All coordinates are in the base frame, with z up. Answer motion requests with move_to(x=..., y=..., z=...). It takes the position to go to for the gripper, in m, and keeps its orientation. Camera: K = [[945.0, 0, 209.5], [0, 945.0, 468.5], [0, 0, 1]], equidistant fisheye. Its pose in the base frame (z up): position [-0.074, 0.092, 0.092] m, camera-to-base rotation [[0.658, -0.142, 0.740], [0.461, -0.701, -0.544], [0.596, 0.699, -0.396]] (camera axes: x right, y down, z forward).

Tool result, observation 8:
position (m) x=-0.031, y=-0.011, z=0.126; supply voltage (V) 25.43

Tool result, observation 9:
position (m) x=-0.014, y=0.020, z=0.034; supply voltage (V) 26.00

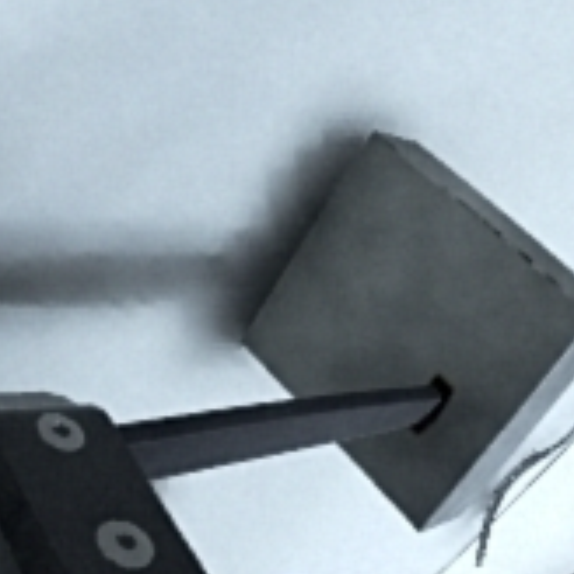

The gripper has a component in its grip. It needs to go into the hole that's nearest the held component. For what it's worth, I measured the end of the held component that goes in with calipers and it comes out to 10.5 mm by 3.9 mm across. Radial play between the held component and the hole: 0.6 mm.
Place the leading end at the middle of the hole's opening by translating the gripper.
move_to(x=-0.013, y=0.020, z=0.034)
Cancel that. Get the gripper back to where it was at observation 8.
move_to(x=-0.031, y=-0.011, z=0.126)
